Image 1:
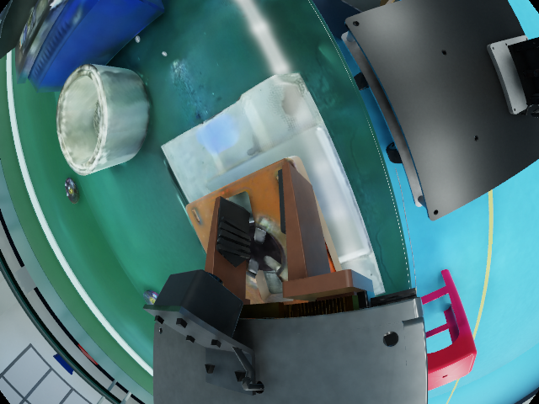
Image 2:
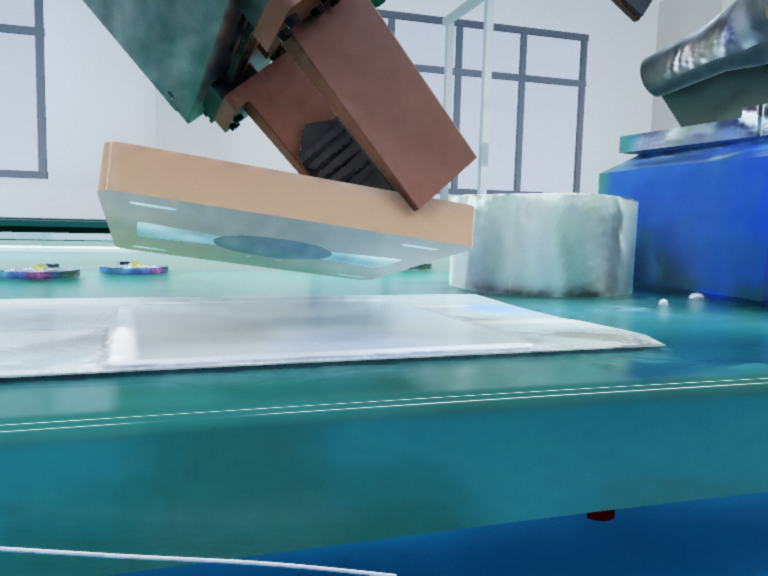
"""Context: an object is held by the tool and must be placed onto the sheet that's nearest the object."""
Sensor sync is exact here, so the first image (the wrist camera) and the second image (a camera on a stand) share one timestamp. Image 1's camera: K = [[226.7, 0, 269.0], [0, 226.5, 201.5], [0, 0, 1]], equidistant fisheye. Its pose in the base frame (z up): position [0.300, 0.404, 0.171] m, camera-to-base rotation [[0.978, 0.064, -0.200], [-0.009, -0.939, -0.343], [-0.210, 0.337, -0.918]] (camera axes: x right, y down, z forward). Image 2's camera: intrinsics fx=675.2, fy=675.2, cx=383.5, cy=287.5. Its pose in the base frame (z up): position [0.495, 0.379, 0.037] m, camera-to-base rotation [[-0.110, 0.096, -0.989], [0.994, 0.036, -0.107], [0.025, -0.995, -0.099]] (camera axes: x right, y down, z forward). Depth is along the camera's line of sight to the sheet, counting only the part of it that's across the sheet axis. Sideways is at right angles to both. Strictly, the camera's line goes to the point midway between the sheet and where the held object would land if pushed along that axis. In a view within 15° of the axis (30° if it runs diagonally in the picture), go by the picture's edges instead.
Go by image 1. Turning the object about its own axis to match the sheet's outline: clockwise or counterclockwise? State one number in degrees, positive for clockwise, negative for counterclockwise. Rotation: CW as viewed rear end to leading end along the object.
-1
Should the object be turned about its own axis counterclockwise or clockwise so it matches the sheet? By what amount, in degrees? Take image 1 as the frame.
1 deg counterclockwise
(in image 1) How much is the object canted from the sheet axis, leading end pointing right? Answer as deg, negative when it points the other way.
13
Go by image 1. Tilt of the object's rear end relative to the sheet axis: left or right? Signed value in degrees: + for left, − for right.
13
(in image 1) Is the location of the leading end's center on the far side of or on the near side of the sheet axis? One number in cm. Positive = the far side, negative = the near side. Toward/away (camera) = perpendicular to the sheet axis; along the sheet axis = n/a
0.65
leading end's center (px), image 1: (265, 245)
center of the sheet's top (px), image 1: (274, 225)
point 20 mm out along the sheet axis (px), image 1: (270, 237)
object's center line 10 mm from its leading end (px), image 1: (259, 251)
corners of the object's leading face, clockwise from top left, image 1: (193, 200), (298, 153), (350, 294), (243, 303)
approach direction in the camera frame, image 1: [0.21, -0.34, 0.92]
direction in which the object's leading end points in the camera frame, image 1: [0.43, -0.28, 0.86]
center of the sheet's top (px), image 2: (284, 317)
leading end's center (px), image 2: (271, 247)
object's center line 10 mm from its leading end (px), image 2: (274, 219)
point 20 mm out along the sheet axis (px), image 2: (285, 259)
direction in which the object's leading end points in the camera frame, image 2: [-0.08, 0.99, -0.13]
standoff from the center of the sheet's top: 2.40 cm
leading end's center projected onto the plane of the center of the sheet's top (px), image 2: (270, 315)
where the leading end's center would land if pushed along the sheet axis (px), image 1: (271, 231)
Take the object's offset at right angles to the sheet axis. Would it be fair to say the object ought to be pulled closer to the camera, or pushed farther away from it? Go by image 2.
pulled
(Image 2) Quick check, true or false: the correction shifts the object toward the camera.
True
